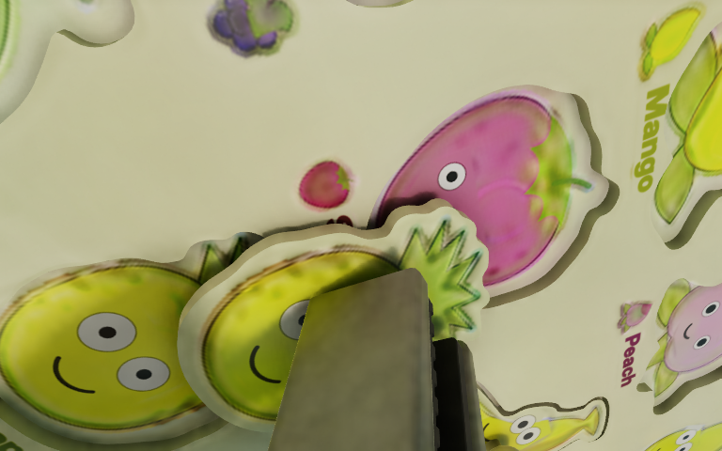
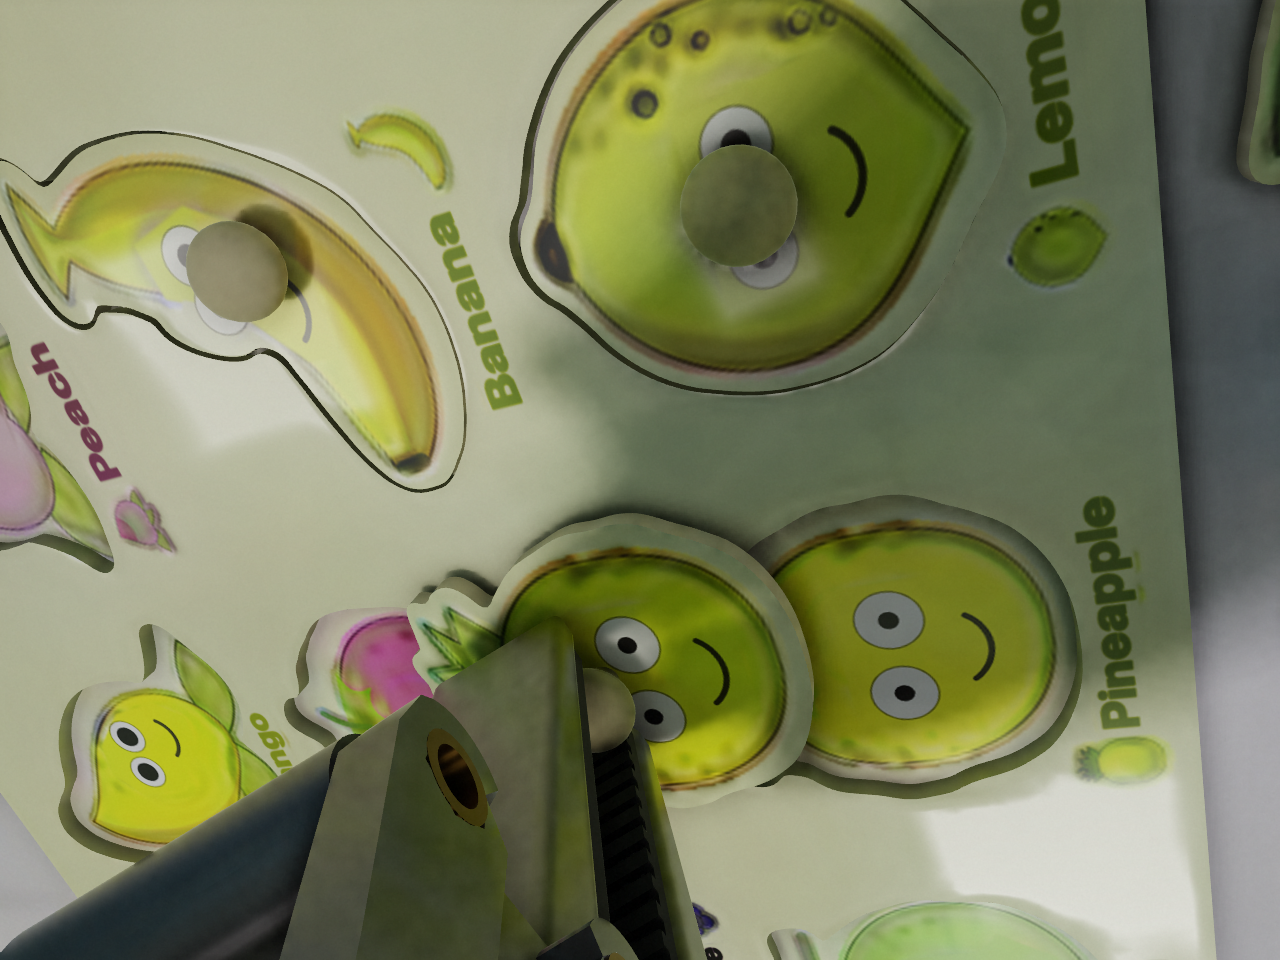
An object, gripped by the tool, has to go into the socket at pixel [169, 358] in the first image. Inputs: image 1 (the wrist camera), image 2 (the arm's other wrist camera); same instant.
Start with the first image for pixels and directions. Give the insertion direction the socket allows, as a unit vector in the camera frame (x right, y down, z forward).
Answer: [-0.25, -0.50, 0.83]
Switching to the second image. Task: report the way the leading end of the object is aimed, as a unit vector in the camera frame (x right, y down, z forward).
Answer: [0.24, -0.42, 0.88]
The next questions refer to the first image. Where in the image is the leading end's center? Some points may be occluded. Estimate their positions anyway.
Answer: [345, 319]
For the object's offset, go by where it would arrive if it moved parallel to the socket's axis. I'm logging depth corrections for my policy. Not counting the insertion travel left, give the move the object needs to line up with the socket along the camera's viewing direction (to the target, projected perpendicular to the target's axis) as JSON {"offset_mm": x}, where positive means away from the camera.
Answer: {"offset_mm": 6.1}
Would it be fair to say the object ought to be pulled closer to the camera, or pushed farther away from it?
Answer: pushed
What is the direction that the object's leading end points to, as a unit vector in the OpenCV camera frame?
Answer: [-0.28, -0.49, 0.83]
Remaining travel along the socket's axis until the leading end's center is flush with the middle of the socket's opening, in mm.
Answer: 1.9 mm
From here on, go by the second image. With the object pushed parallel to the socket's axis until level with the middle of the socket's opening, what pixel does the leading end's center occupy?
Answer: [608, 663]
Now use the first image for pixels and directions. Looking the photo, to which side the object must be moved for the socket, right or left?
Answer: Left
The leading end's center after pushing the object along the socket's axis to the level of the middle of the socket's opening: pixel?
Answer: [343, 312]
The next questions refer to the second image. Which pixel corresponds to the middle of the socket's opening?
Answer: [838, 666]
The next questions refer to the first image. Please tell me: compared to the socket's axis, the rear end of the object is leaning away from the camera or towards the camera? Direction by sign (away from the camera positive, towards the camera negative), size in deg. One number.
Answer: 0
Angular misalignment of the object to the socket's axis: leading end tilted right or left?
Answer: Left
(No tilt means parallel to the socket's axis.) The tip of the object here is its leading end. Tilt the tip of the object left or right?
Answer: Right
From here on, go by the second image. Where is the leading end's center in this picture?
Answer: [605, 671]
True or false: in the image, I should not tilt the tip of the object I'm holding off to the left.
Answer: False
